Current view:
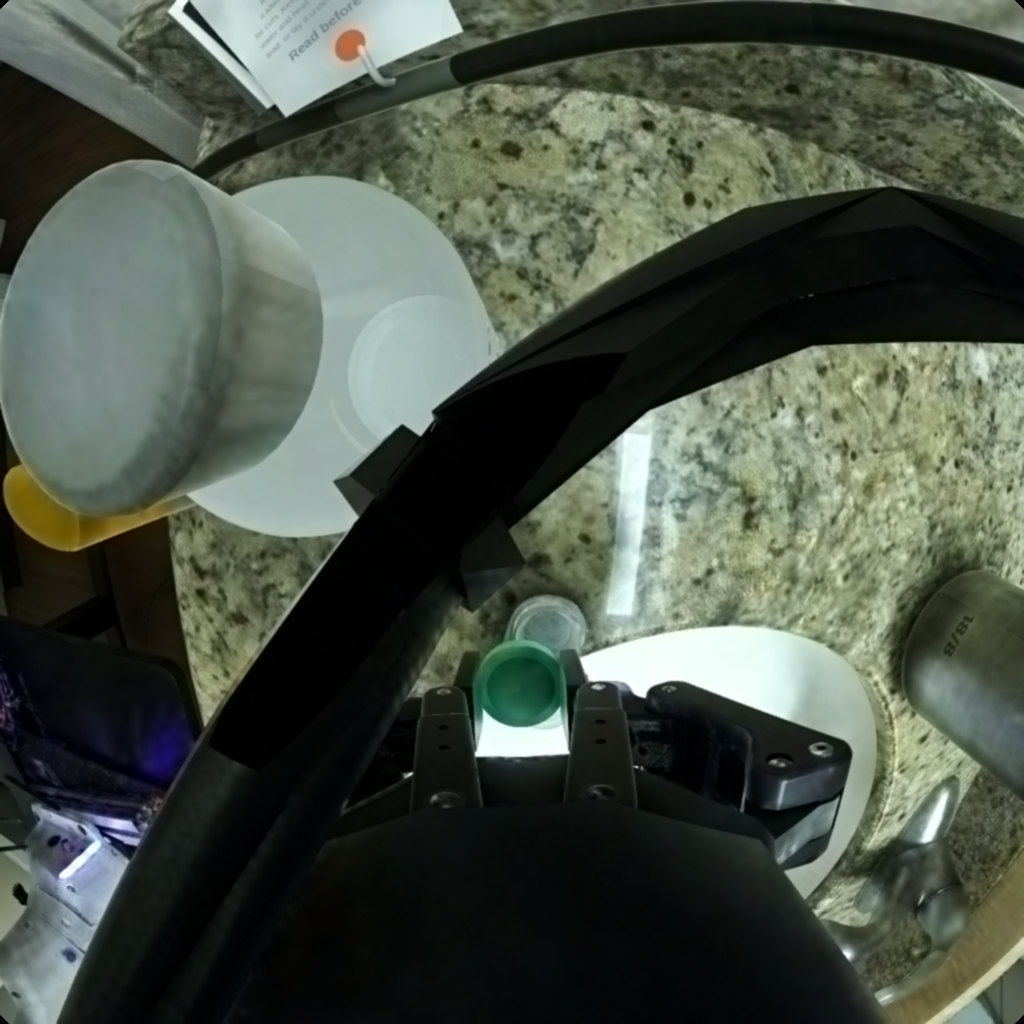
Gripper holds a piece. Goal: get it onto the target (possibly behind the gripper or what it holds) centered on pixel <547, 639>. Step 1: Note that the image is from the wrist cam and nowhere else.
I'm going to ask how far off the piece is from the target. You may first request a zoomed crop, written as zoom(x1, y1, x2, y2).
zoom(410, 540, 650, 780)
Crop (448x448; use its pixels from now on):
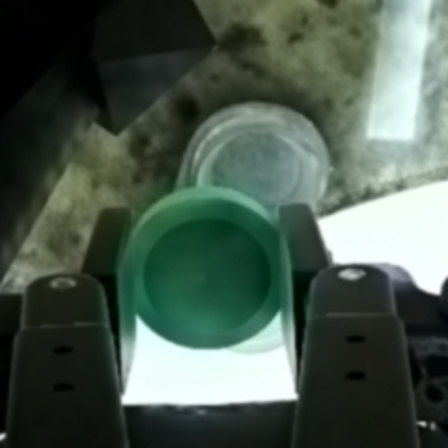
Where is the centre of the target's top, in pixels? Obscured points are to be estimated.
(256, 185)
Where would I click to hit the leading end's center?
(206, 260)
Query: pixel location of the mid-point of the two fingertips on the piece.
(206, 259)
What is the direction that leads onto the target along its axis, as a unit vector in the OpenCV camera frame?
[0.02, -0.21, 0.98]
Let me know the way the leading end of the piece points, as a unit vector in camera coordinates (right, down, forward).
[0.01, -0.02, 1.00]
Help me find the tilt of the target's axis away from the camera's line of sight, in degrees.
27.3°
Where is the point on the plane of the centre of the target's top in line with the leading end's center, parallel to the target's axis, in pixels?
(207, 221)
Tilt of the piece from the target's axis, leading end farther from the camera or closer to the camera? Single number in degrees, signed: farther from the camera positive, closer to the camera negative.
11.0
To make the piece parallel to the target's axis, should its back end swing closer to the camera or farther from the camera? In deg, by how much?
Farther, 11.0°
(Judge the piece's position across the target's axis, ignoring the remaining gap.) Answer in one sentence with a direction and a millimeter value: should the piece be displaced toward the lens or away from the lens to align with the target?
It should be displaced 7.8 mm toward the lens.
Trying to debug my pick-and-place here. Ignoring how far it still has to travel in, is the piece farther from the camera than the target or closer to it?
Farther
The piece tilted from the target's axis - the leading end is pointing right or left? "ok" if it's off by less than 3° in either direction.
ok
